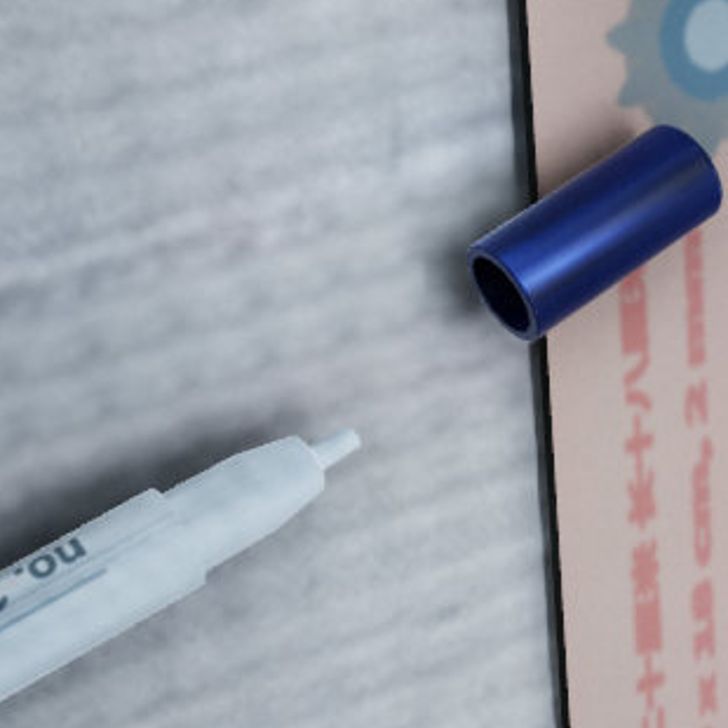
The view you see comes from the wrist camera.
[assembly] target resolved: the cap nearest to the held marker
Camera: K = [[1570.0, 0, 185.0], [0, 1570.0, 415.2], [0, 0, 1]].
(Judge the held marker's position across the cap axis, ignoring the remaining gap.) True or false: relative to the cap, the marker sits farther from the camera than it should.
True
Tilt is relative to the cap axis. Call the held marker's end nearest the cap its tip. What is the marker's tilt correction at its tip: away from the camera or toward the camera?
The tip needs 4° toward the camera.
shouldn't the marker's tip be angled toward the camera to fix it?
yes
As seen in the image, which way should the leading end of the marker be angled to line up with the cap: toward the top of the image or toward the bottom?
top
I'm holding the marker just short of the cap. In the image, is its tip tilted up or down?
Down
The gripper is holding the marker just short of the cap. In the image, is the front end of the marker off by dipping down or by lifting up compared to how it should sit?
down
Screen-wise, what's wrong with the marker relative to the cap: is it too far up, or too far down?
It's too far down on the screen.
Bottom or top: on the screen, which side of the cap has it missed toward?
bottom
